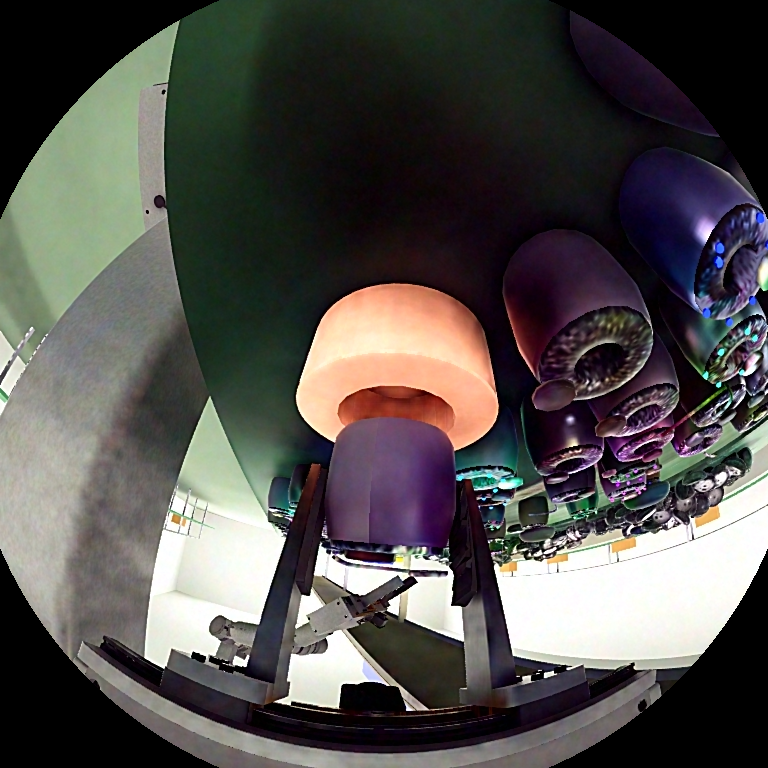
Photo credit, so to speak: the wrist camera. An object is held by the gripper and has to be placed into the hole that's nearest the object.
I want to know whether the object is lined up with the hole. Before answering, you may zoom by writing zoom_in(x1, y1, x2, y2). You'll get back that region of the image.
zoom_in(240, 360, 580, 700)
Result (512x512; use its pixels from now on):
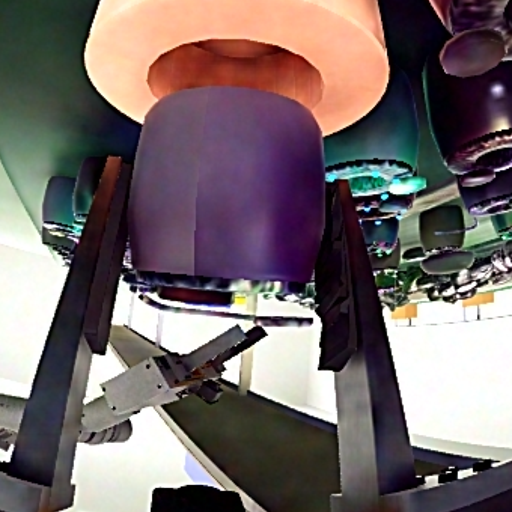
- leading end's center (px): (232, 124)
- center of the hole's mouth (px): (235, 91)
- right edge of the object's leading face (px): (317, 128)
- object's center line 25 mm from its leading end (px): (226, 209)
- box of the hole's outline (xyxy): [146, 38, 324, 127]
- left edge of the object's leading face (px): (148, 117)
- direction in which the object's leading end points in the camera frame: [0.08, -0.83, 0.55]
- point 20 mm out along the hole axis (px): (230, 154)
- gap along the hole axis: 11 mm
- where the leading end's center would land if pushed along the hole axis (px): (235, 92)
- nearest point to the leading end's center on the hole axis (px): (232, 123)

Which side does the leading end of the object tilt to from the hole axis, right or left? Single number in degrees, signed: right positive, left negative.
0

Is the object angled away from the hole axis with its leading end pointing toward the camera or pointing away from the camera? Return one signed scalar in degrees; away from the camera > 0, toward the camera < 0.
-3

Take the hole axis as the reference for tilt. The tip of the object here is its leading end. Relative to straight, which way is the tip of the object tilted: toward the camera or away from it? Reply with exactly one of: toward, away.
toward

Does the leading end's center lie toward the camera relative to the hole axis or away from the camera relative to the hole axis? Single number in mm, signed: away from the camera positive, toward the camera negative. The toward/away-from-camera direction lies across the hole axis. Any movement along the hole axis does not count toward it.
+1

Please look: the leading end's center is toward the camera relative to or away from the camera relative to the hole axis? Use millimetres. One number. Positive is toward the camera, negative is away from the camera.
-1
